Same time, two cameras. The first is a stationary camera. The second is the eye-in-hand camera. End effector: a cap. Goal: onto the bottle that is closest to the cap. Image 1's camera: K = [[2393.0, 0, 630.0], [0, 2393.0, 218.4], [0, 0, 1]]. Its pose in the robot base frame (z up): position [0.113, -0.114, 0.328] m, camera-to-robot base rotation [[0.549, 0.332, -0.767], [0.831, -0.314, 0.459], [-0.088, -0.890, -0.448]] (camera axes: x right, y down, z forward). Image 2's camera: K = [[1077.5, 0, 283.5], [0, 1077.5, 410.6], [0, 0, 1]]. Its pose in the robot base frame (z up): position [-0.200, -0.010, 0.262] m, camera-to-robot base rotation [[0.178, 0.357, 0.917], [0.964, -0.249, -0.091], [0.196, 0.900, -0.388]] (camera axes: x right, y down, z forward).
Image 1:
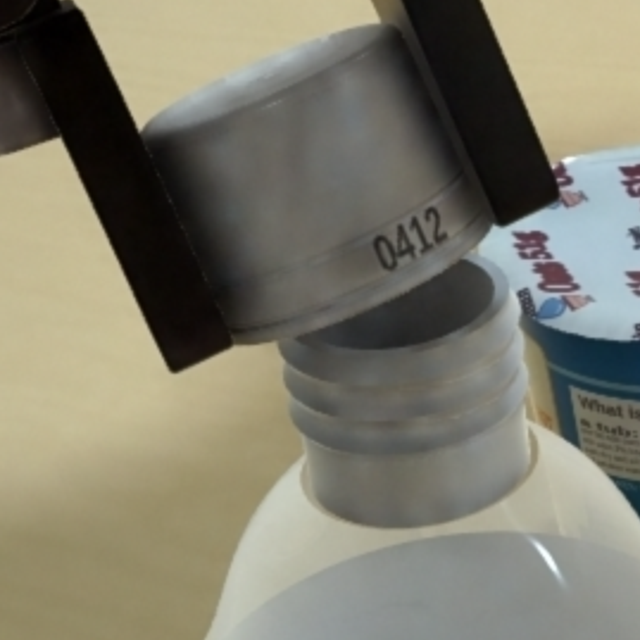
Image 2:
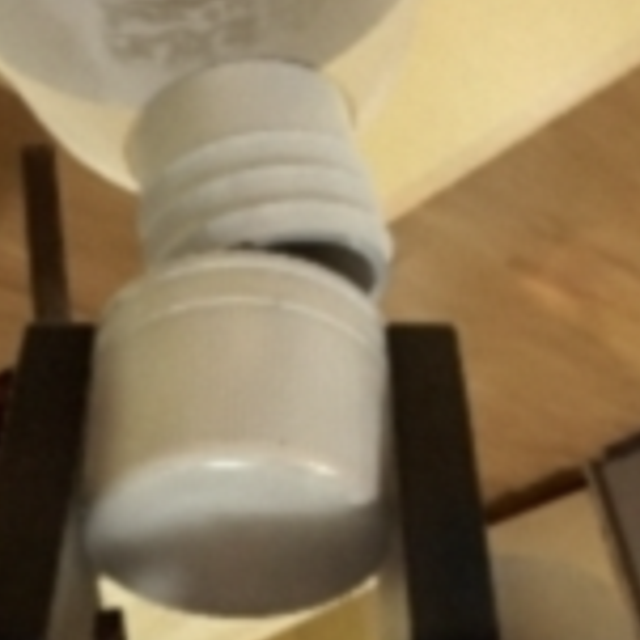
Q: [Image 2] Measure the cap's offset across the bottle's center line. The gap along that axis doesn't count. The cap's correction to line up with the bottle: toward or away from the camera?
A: Toward

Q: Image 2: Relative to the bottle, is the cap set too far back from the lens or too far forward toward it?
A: Too far back from the lens, 2 mm.

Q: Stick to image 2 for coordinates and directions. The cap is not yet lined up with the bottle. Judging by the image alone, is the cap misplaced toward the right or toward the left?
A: Toward the left

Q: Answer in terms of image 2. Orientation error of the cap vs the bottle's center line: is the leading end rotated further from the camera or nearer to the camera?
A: further

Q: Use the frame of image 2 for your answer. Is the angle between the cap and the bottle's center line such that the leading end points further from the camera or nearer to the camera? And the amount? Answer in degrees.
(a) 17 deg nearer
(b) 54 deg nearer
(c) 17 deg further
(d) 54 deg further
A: c
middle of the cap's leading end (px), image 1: [355, 276]
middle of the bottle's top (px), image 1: [395, 299]
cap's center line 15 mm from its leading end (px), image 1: [298, 149]
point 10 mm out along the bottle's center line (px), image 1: [382, 217]
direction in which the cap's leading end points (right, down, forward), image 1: [0.36, 0.90, 0.25]
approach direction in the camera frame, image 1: [0.09, 0.89, 0.45]
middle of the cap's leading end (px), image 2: [243, 361]
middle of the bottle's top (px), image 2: [276, 298]
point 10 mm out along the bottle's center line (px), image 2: [295, 381]
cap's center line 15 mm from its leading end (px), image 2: [240, 475]
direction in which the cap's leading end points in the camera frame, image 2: [0.00, -0.77, 0.64]
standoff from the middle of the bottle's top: 5 mm
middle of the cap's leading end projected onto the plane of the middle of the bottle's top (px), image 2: [234, 317]
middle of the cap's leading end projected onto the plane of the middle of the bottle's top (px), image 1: [362, 321]

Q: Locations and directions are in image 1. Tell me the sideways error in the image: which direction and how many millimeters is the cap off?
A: Left, 4 mm

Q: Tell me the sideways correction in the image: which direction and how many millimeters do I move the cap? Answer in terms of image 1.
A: Right, 4 mm

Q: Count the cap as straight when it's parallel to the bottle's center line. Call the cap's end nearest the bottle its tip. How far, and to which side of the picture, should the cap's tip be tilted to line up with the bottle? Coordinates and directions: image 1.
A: 14° to the left

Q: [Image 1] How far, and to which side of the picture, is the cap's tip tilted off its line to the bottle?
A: 14° to the right
